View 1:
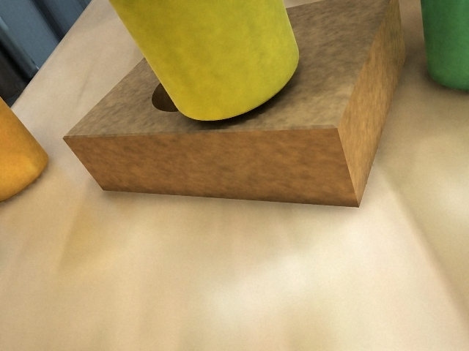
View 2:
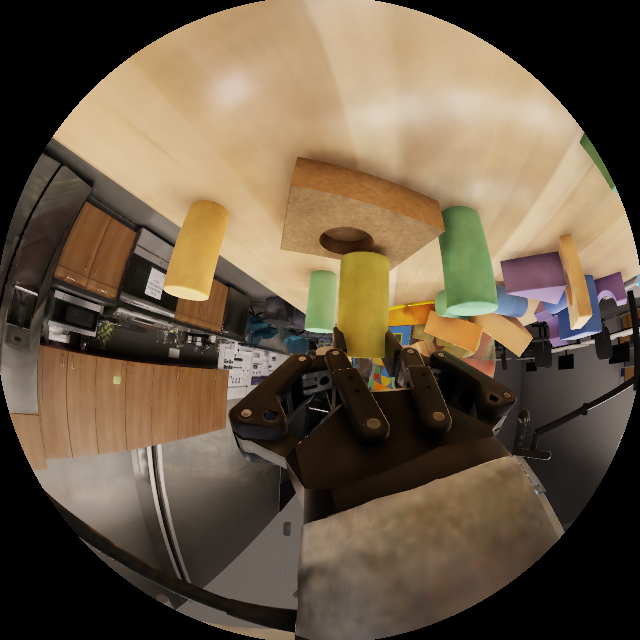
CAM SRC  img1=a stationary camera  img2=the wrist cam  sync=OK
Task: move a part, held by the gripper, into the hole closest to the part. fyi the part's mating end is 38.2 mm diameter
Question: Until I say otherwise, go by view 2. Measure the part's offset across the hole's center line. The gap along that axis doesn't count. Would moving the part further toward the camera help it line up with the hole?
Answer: Yes

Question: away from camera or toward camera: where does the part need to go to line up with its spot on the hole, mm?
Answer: toward camera, 17.1 mm
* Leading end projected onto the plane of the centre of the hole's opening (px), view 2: (365, 254)
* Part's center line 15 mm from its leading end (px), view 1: (213, 30)
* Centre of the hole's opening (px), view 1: (204, 76)
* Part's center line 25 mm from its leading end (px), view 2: (364, 290)
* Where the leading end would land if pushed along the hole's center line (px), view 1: (241, 90)
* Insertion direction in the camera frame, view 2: [0.09, -0.98, 0.19]
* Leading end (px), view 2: (365, 259)

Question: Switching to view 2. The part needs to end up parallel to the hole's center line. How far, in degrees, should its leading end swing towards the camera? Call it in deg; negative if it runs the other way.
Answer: -8

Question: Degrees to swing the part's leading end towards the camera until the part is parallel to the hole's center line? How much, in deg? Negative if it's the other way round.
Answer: -8
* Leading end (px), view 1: (235, 75)
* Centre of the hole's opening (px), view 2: (346, 242)
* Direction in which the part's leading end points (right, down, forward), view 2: [0.07, -1.00, 0.06]
